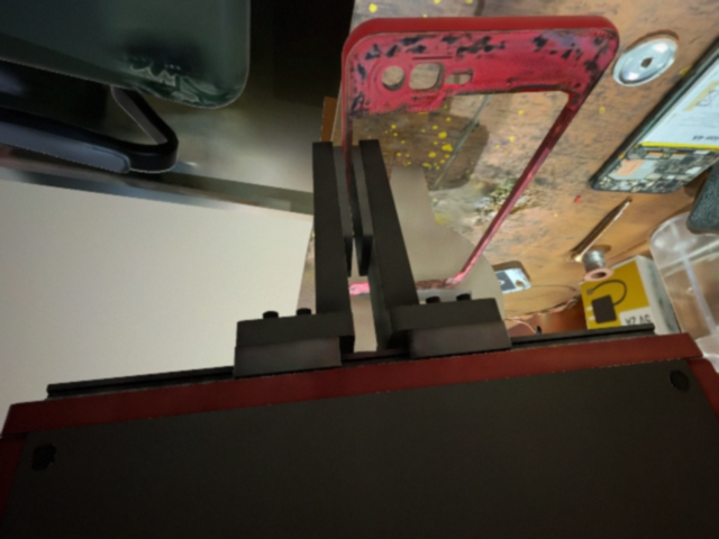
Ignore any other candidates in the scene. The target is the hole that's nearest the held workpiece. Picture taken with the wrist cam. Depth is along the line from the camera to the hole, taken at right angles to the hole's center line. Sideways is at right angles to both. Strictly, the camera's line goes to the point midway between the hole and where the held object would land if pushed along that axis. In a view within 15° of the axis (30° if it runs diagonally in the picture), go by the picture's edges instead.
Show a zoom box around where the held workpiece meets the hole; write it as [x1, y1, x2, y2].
[150, 0, 580, 430]
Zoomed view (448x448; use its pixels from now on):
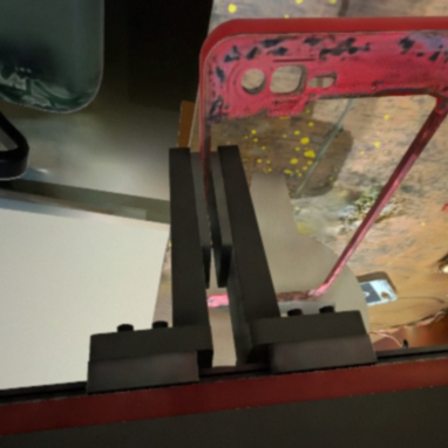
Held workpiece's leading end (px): [261, 299]
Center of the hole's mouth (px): [274, 306]
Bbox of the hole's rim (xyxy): [211, 297, 337, 315]
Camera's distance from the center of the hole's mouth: 24.1 cm
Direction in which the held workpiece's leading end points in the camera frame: [-0.05, 0.47, 0.88]
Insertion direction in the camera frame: [-0.04, 0.43, 0.90]
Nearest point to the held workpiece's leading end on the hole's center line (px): [277, 299]
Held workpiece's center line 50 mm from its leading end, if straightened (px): [275, 259]
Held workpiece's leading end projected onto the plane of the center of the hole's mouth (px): [258, 306]
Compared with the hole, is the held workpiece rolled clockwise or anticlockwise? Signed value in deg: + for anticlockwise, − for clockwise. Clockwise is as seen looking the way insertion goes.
+8
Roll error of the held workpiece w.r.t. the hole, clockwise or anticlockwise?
Anticlockwise
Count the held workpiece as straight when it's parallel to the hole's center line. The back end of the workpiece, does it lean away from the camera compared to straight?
Yes
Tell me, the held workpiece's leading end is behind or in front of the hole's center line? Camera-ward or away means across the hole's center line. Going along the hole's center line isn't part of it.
In front
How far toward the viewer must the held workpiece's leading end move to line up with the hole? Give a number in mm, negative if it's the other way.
-4.0
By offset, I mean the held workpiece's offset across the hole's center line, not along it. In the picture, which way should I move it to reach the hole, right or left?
right
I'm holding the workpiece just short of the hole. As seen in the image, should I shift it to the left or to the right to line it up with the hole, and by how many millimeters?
To the right, 8.8 mm
